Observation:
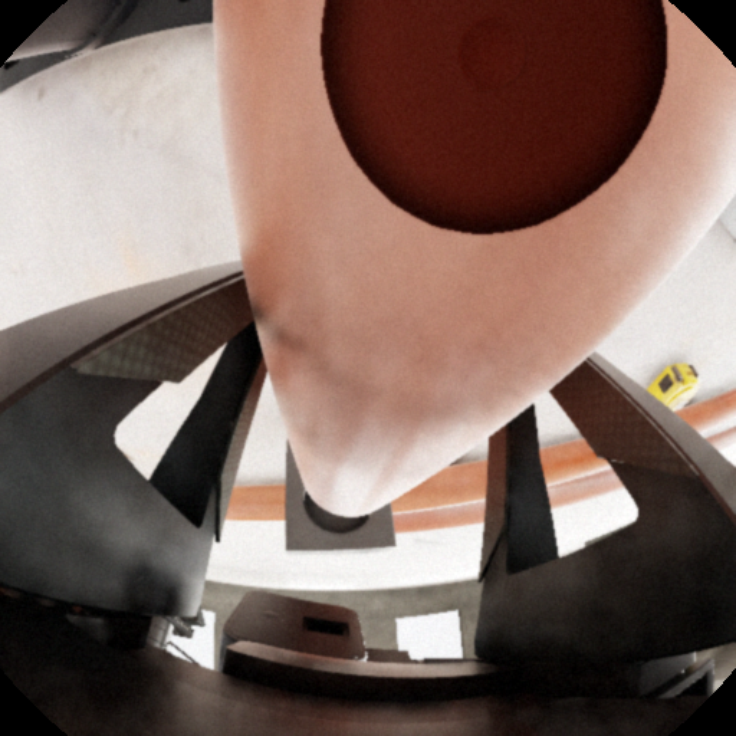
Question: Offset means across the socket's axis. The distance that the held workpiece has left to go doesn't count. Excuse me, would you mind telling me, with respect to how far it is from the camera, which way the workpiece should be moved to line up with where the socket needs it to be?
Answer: Farther from the camera

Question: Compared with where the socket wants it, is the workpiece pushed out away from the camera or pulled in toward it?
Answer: Pulled in

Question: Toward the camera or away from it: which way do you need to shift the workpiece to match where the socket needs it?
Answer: Away

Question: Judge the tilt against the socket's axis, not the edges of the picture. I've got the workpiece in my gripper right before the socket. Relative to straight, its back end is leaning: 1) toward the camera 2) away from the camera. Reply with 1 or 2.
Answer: 1

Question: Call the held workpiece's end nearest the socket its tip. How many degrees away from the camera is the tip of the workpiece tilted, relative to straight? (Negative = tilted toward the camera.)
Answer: 11°
